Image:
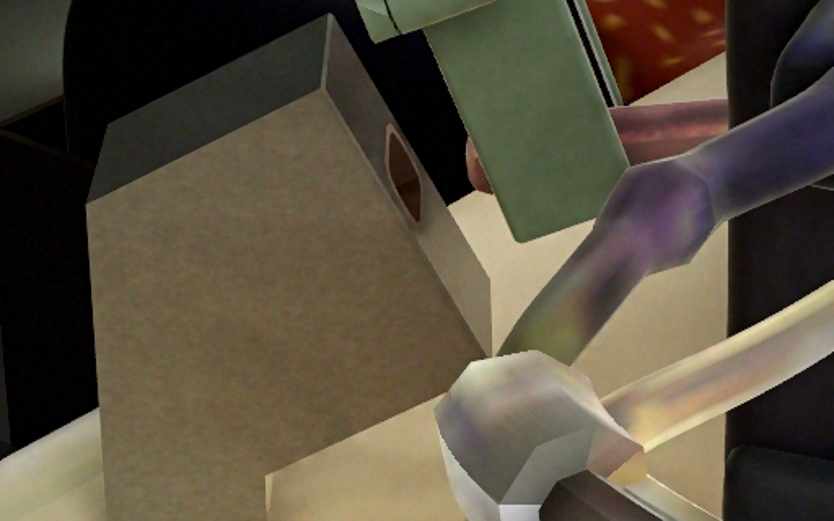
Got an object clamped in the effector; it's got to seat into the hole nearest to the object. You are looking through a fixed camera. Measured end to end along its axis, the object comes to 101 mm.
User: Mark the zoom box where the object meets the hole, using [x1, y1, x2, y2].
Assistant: [330, 0, 820, 490]
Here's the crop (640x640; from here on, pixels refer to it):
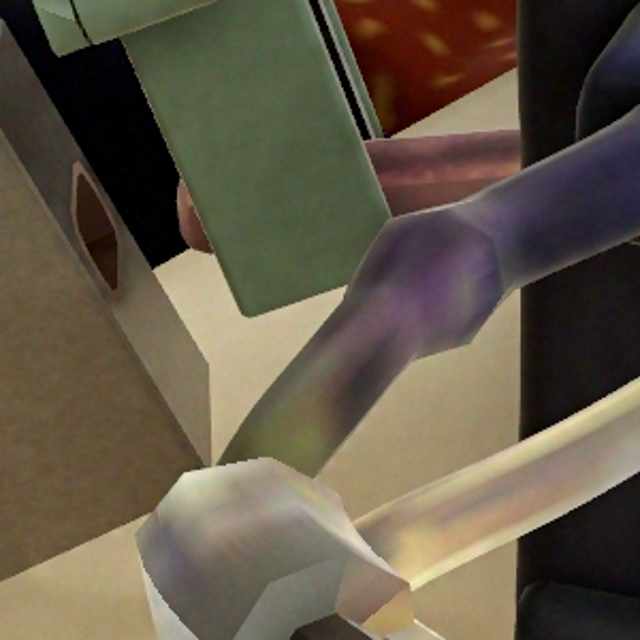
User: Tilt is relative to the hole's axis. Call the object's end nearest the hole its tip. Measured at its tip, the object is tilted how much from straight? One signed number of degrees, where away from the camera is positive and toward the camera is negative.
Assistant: -11°
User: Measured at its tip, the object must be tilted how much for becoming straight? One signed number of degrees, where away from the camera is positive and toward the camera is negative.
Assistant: +11°
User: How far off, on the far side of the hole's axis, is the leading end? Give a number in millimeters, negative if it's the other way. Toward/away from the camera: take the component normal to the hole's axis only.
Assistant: 1
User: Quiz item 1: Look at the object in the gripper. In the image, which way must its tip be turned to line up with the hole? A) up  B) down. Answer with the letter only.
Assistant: B
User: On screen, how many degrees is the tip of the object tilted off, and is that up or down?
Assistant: 20°, up
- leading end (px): (177, 208)
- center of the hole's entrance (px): (97, 230)
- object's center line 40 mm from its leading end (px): (473, 180)
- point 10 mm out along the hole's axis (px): (162, 199)
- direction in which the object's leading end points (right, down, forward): [-1.00, 0.09, 0.03]
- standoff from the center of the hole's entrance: 11 mm
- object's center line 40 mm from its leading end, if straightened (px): (444, 79)
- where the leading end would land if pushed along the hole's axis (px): (104, 243)
